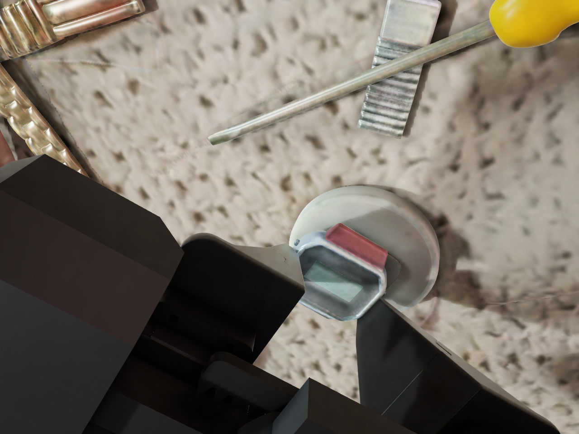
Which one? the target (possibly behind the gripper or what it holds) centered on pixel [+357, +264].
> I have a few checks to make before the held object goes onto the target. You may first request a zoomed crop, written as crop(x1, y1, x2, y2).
crop(250, 140, 480, 370)
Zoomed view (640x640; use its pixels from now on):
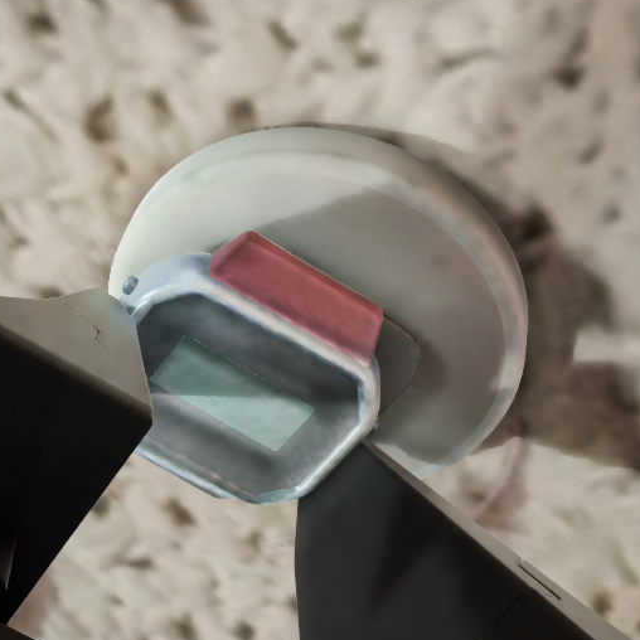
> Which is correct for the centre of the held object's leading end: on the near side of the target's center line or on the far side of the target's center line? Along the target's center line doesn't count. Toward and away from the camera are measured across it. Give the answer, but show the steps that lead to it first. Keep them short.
Leading end at (233, 364), target at (299, 345)
Gap along the axis ≈ 9.1 mm
Pushed straight on, it lands at (246, 323)
Its miss has a component of 5.2 px to the near side
Scale that way ≈ 5.85 px/mm
Offset = 5.2 / 5.85 = 0.9 mm
Final answer: near side
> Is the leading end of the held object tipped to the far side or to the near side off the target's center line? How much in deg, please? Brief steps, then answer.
If it were straight, the held object would be seen about 40° from end-on
It's seen about 38° from end-on
Its tail end leans 40 - 38 = 2° to the near side, so its leading end points to the far side
Final answer: 2° to the far side
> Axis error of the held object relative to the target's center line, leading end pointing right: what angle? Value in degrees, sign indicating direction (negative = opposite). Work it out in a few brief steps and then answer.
Leading end at (233, 364)
10 mm back along its center line: (226, 413)
If it were straight, that would be at (216, 413)
The difference has a component of 9.3 px right
At about 8.08 px/mm, that's 9.3 / 8.08 = 1.2 mm
Its tail end leans asin(1.2 / 10) = 7° that way, so its leading end points left
Final answer: -7
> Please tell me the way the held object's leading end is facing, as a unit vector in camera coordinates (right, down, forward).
[0.15, -0.53, 0.83]
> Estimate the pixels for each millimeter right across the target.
7.5
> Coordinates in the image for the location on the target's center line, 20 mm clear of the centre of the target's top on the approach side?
(272, 442)
